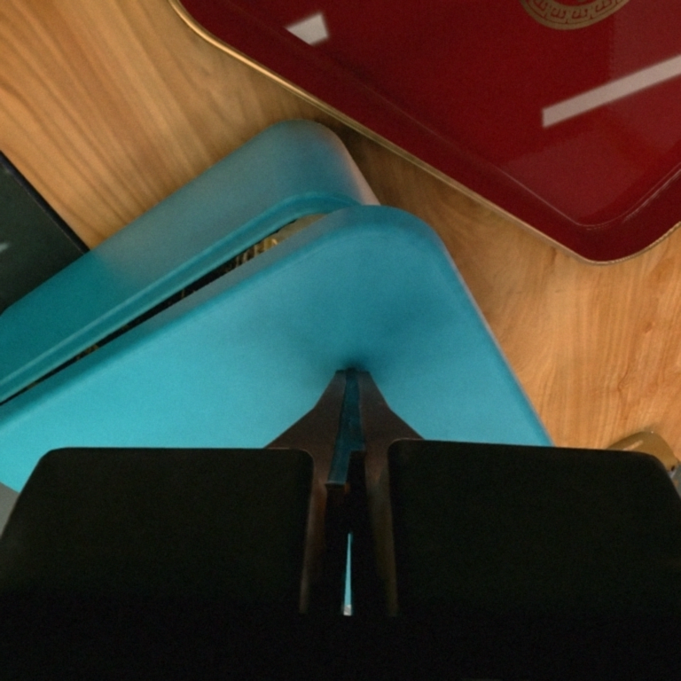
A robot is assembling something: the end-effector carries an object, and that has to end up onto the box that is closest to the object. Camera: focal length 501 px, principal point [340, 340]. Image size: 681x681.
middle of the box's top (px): [269, 437]
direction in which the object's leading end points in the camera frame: [0.00, -0.64, 0.76]
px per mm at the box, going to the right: 2.2
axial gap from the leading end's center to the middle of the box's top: 25 mm
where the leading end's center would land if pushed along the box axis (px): [300, 423]
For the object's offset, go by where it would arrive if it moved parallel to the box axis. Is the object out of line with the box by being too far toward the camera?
Yes
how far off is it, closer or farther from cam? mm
closer, 8 mm
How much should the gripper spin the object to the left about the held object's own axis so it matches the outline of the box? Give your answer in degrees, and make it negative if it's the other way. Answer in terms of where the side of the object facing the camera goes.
-1.4
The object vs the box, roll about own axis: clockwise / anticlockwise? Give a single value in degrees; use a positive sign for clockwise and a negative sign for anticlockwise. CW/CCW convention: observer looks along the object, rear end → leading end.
-1.4
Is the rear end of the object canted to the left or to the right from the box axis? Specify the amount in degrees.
9.7 deg left
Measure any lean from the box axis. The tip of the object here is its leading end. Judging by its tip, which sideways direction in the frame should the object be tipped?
Left
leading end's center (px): [307, 474]
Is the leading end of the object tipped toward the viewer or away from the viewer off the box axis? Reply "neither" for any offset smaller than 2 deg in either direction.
away
